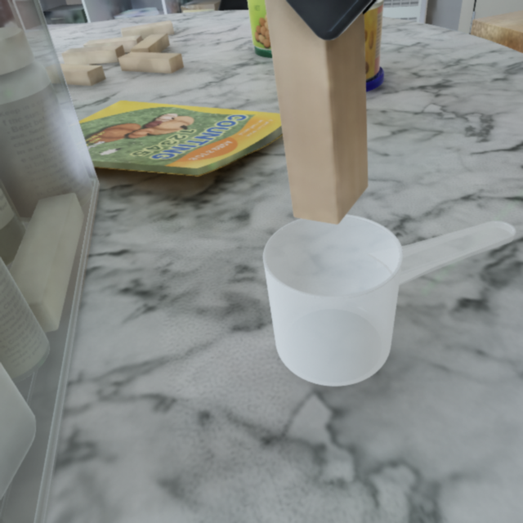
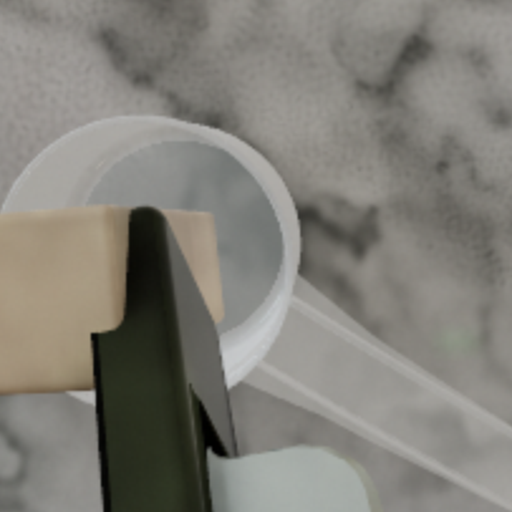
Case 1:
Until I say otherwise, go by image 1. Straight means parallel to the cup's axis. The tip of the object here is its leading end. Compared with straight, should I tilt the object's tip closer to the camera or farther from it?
Farther from the camera.
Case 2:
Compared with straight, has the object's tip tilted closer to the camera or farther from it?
Closer to the camera.
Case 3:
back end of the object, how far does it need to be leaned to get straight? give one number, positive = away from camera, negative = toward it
-2°
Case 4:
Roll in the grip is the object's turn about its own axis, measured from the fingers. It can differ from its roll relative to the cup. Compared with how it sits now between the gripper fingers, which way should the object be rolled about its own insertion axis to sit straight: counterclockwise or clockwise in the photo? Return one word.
counterclockwise
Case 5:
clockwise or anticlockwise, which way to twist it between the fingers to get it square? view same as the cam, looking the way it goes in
anticlockwise
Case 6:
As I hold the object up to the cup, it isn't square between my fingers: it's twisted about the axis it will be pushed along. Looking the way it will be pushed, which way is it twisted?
Clockwise
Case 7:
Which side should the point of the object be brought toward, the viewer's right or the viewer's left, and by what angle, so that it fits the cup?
The viewer's left, 3°
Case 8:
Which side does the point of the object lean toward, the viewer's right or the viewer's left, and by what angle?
The viewer's right, 3°
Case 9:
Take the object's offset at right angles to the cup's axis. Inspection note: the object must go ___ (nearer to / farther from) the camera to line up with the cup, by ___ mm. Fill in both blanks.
Nearer to, 2 mm
